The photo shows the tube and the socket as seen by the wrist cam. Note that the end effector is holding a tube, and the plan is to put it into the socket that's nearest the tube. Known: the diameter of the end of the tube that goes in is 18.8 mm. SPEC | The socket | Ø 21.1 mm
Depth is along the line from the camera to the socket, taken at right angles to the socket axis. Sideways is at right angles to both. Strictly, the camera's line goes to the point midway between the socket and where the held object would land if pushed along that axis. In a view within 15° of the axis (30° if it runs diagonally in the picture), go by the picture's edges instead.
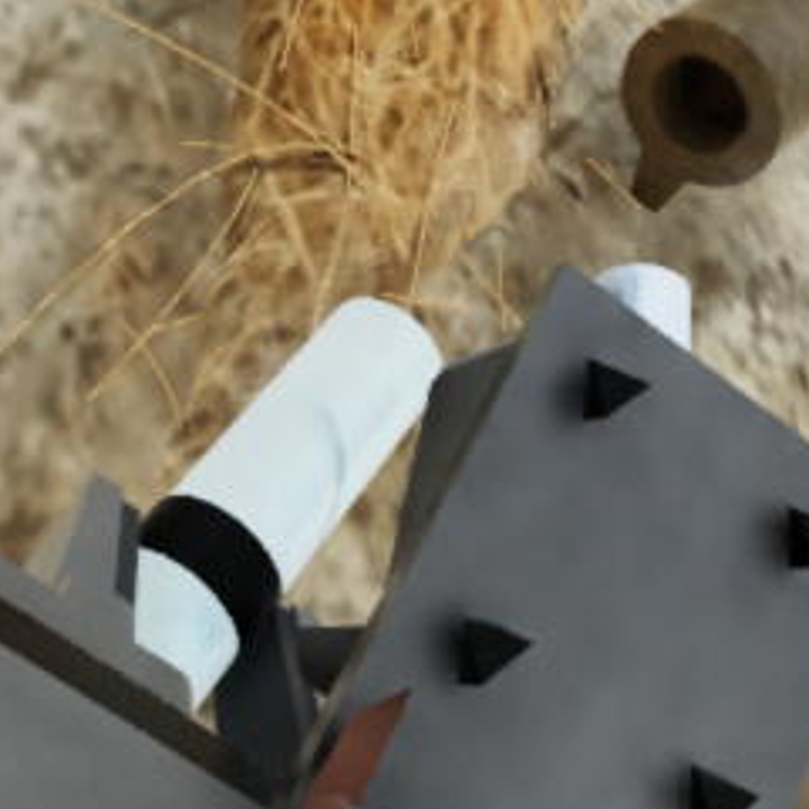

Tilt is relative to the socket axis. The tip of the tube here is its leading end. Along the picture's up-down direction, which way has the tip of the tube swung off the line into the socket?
Upward

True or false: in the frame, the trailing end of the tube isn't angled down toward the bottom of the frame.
False

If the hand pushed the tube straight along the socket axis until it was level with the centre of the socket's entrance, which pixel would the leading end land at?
[703, 113]

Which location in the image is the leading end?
[387, 349]

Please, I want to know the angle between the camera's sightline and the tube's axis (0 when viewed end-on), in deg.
51

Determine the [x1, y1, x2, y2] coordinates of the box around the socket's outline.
[651, 54, 746, 154]

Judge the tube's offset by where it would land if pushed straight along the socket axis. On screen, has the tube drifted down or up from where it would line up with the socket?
Down

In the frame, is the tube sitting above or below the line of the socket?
Below

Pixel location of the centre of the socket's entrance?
[698, 104]

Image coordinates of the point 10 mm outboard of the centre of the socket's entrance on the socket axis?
[674, 122]

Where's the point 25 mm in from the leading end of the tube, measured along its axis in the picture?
[292, 463]

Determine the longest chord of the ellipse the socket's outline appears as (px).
107

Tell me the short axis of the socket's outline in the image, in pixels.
87

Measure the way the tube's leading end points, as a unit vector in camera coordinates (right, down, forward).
[0.46, -0.47, 0.76]
